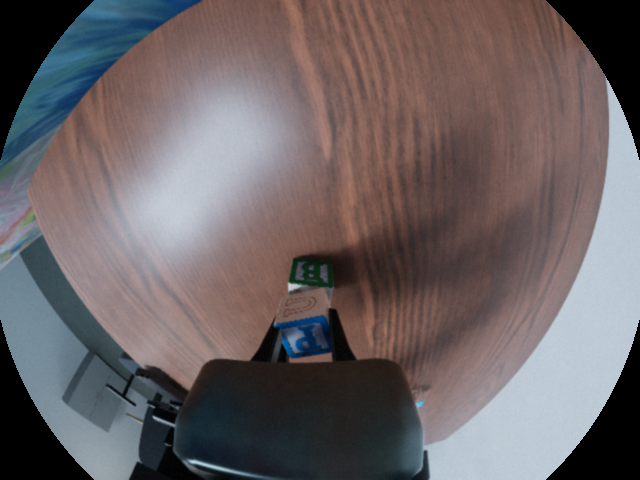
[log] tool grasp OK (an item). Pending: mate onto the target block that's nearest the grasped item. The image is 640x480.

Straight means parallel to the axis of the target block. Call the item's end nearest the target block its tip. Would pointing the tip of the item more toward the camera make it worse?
No

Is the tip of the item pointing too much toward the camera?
No

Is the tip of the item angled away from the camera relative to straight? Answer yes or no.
yes

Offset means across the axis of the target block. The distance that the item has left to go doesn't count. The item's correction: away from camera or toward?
Toward the camera.

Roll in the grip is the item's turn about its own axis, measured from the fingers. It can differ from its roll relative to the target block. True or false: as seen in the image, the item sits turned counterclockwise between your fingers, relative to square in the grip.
True

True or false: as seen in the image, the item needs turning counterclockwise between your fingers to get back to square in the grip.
False

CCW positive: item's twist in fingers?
+11°

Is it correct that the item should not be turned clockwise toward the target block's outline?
No
